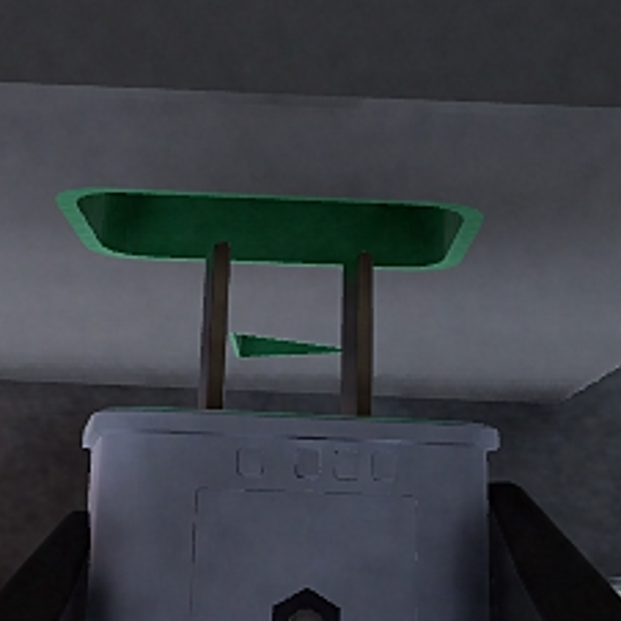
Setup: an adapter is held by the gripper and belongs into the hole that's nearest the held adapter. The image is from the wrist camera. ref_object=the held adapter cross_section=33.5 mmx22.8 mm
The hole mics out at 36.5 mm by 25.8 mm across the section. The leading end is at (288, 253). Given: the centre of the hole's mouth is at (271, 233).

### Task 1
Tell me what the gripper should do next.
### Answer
Turn the adapter 11° anticlockwise, as seen from its rear end. Shift the adapter 1.7 mm to the left and 9.7 mm away from the viewer. Then slide it straight in.

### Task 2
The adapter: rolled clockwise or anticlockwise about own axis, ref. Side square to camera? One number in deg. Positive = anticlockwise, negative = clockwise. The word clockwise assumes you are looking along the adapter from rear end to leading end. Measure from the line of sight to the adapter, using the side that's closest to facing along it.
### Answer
-11

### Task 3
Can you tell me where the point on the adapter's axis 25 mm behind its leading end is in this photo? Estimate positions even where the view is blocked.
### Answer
(279, 549)

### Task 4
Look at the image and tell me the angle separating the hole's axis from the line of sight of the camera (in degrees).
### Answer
76°

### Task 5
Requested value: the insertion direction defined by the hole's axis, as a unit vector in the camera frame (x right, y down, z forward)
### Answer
[0.04, -0.92, 0.40]

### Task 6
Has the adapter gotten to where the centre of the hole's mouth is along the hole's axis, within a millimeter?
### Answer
No

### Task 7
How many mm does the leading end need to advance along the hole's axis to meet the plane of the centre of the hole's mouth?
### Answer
4.2 mm

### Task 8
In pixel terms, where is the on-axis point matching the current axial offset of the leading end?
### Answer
(269, 275)
